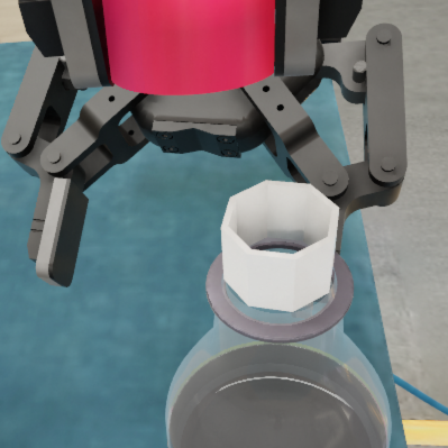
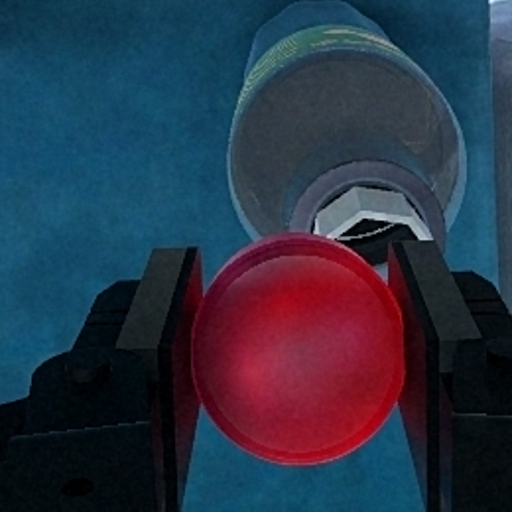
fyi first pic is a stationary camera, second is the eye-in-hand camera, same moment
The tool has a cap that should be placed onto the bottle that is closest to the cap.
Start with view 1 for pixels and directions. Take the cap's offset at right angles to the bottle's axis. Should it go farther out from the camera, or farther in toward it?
Farther in toward the camera, 4 mm.

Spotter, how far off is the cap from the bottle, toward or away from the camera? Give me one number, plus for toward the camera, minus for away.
-4 mm

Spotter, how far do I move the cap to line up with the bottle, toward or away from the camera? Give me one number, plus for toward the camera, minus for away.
+4 mm

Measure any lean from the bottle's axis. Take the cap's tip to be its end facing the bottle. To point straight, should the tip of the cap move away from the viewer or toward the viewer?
away

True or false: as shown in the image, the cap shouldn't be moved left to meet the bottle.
True

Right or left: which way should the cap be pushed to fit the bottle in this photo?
It should be pushed to the right.

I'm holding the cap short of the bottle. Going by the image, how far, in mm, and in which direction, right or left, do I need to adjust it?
16 mm, right
